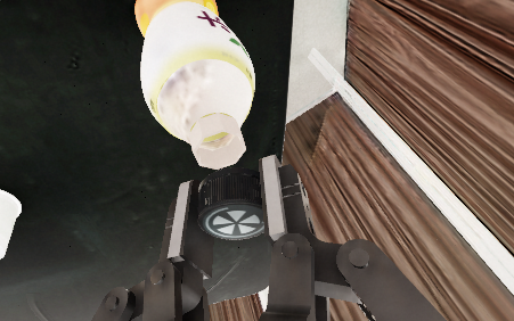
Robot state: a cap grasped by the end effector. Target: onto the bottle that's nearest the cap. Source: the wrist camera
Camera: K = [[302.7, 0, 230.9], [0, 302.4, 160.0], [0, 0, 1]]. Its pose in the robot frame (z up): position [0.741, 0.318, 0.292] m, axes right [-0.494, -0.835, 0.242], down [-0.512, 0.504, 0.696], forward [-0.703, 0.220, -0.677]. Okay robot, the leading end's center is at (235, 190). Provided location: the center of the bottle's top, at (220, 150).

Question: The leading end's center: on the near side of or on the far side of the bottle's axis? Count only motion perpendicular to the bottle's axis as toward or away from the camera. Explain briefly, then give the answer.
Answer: Leading end at (235, 190), bottle at (220, 150)
Gap along the axis ≈ 20.9 mm
Pushed straight on, it lands at (224, 157)
Its miss has a component of 7.6 px to the far side
Scale that way ≈ 1.46 px/mm
Offset = 7.6 / 1.46 = 5.2 mm
Final answer: far side
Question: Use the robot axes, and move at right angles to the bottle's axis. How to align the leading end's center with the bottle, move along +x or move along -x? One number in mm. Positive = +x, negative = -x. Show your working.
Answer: Move right ≈ -1.0 mm, along [-0.33, -0.95, 0.00]
Move to the far side ≈ -5.2 mm, along [-0.95, 0.33, 0.00]
x: -1.0 × -0.33 + -5.2 × -0.95 = 5.3 mm
Final answer: 5.3
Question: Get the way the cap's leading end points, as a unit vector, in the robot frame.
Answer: [-0.07, -0.21, -0.97]
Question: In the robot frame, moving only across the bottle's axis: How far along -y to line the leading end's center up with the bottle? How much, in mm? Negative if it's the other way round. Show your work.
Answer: Move right ≈ -1.0 mm, along [-0.33, -0.95, 0.00]
Move to the far side ≈ -5.2 mm, along [-0.95, 0.33, 0.00]
y: -1.0 × -0.95 + -5.2 × 0.33 = -0.8 mm
Final answer: 0.8
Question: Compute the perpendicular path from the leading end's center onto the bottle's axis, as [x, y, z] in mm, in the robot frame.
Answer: [5.3, -0.8, 0.0]
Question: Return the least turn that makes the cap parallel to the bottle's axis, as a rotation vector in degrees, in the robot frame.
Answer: [12, -4, 0]
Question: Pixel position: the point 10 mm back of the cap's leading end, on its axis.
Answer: (236, 210)
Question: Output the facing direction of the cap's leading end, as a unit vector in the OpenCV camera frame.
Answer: [-0.02, -0.75, 0.66]
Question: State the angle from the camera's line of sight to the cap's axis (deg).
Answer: 55
